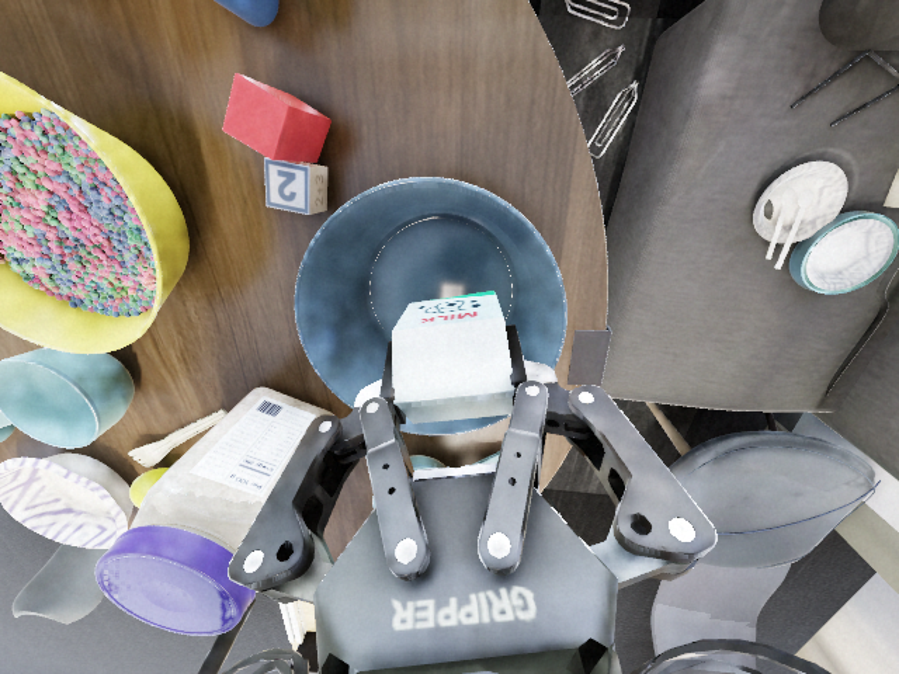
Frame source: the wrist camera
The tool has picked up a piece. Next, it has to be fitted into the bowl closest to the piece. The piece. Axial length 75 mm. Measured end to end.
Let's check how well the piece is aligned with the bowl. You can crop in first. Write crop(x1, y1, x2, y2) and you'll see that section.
crop(190, 10, 740, 560)
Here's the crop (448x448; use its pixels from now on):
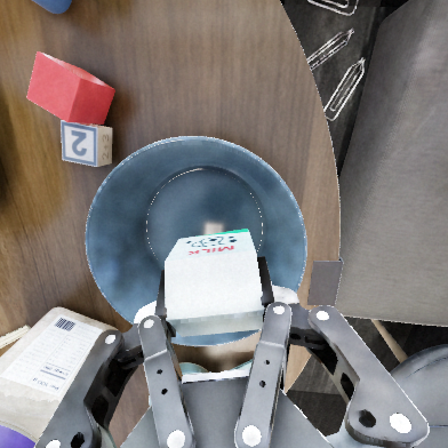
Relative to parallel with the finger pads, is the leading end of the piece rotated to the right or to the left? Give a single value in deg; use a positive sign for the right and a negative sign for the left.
0
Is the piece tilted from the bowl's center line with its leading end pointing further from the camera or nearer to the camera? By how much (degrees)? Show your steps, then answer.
If it were straight, the piece would be seen about 26° from end-on
It's seen about 20° from end-on
Its rear end leans 26 - 20 = 6° nearer to the camera, so its leading end points further from the camera
So: Further, 6°
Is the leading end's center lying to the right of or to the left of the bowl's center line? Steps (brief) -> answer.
Leading end at (218, 265), bowl at (193, 259)
Gap along the axis ≈ 5.3 mm
Pushed straight in, it lands at (218, 262)
Its miss has a component of 25.0 px to the right
Scale that way ≈ 1.28 px/mm
Offset = 25.0 / 1.28 = 19.5 mm
So: Right
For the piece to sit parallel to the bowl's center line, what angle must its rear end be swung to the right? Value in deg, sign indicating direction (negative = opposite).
0
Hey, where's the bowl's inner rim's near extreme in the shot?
(219, 143)
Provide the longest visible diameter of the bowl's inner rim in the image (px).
217 px
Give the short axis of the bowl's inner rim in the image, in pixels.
201 px
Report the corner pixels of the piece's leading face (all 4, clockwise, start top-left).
(178, 238), (247, 228), (255, 290), (191, 298)
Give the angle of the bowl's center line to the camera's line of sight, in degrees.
25°
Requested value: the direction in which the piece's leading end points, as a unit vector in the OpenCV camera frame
[0.06, -0.35, 0.94]
